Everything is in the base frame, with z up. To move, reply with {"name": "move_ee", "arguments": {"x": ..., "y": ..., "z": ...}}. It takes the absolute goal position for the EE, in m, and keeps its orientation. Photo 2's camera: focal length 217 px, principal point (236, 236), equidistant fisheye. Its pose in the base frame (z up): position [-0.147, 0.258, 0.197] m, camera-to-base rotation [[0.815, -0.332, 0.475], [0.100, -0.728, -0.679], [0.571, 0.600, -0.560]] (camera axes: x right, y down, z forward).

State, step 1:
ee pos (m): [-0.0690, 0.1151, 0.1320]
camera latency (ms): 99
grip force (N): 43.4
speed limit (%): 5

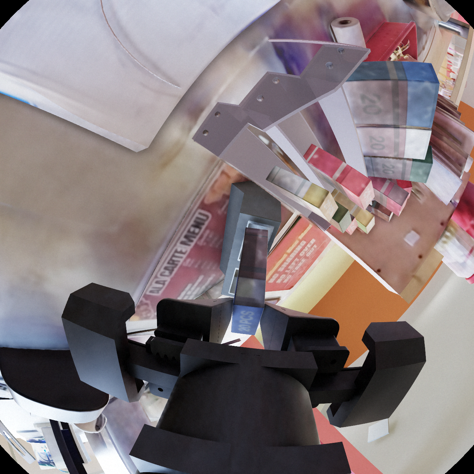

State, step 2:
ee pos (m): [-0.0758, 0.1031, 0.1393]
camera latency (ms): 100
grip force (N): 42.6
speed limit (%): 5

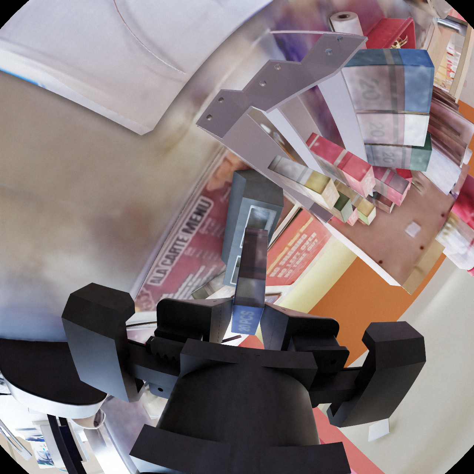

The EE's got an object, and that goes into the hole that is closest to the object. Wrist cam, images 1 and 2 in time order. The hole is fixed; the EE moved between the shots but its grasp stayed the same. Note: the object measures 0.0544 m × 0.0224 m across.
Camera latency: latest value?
100 ms
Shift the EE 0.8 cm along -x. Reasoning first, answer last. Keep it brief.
Now at [-0.0758, 0.1031, 0.1393]
Move by [-0.0080, 0.0000, 0.0000]
x: -0.0758 - 0.0080 = -0.0838
y: 0.1031 + 0.0000 = 0.1031
z: 0.1393 + 0.0000 = 0.1393
Answer: {"name": "move_ee", "arguments": {"x": -0.0838, "y": 0.1031, "z": 0.1393}}
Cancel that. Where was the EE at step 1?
[-0.0690, 0.1151, 0.1320]
